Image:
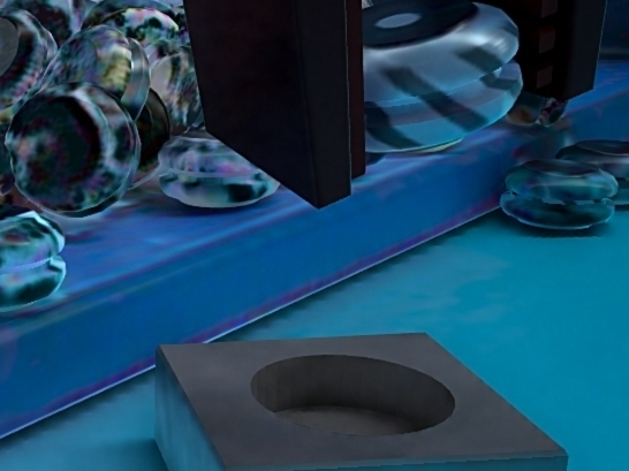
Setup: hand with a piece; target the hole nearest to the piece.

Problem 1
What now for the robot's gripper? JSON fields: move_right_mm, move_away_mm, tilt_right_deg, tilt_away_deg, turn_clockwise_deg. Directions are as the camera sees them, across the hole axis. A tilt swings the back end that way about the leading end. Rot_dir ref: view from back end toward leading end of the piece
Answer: {"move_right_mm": -4.2, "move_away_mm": 0.2, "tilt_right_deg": 11, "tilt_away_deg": 11, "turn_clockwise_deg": 0}
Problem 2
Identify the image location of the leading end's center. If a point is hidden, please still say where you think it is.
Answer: (411, 125)
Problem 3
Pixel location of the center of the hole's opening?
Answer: (350, 391)
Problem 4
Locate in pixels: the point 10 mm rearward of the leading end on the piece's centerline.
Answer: (400, 38)
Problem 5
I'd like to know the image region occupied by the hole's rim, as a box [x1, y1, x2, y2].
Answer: [250, 354, 455, 435]
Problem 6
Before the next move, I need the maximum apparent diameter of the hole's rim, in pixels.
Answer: 205 px
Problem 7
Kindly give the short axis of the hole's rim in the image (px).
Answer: 78 px
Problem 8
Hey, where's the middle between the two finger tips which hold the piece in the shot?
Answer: (390, 102)
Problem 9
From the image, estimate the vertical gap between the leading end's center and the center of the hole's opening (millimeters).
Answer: 32 mm
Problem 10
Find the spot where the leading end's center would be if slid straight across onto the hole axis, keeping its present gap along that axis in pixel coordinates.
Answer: (370, 123)
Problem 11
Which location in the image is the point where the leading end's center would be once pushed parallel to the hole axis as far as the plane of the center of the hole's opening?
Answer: (387, 396)
